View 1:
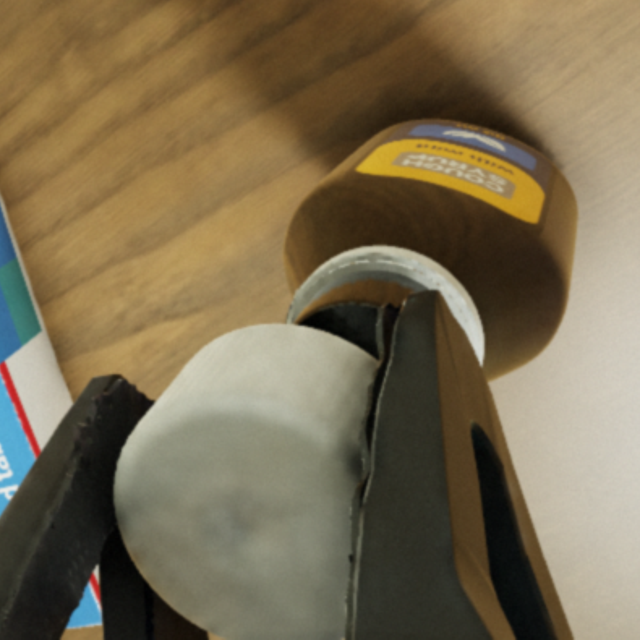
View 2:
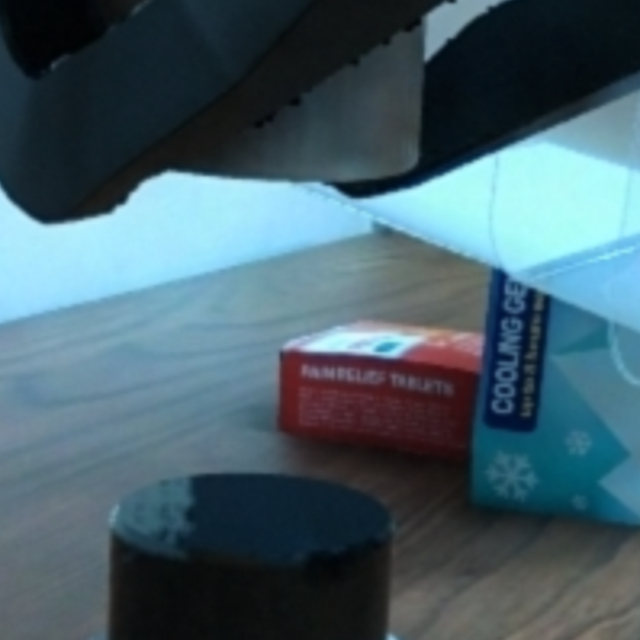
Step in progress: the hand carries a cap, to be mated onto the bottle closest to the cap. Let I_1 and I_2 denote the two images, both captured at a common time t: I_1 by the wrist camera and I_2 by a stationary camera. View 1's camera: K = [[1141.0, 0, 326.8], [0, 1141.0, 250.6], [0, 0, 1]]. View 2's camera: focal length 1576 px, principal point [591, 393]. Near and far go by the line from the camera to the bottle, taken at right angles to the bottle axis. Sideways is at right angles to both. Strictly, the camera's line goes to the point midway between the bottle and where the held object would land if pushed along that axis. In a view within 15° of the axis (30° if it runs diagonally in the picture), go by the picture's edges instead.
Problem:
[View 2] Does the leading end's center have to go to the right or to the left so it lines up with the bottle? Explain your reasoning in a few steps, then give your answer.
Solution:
Leading end at [246, 146], bottle at [256, 510]
Gap along the axis ≈ 32.0 mm
Pushed straight on, it lands at [229, 489]
Its miss has a component of 27.5 px to the left
Scale that way ≈ 11.17 px/mm
Offset = 27.5 / 11.17 = 2.5 mm
=> right

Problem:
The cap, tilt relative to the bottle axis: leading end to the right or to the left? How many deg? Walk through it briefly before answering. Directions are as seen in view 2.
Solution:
Leading end at [246, 146]
10 mm back along its center line: [251, 32]
If it were straight, that would be at [252, 32]
The difference has a component of 0.1 px to the left
At about 11.78 px/mm, that's 0.1 / 11.78 = 0.0 mm
Its back end leans asin(0.0 / 10) = 0° that way
=> 0°

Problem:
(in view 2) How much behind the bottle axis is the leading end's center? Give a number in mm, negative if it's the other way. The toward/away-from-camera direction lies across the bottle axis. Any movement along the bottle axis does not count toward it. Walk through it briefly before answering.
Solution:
View 2: leading end at [246, 146], bottle at [256, 510]
View 1: leading end at [297, 449], bottle at [359, 387]
Let g be the gap along the axis, d the offset away from view 2's camera, and s the offset to the right in view 2
s ≈ -2.5 mm
In view 2 it looks 32.3 mm out along the axis: 0.95 g + 0.31 d = 32.3
In view 1 it looks 9.2 mm out along the axis: 0.45 g - 0.89 d - 0.01 s = 9.2
Solving: g = 32.1 mm, d = 5.9 mm
=> +5.9

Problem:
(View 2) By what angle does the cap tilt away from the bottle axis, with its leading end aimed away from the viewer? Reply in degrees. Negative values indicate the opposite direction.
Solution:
+5
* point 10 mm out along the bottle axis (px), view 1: [341, 418]
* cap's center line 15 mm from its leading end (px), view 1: [250, 529]
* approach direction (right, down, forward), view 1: [0.25, -0.29, 0.93]
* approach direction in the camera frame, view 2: [-0.10, 0.97, 0.22]
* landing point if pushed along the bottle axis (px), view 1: [361, 343]
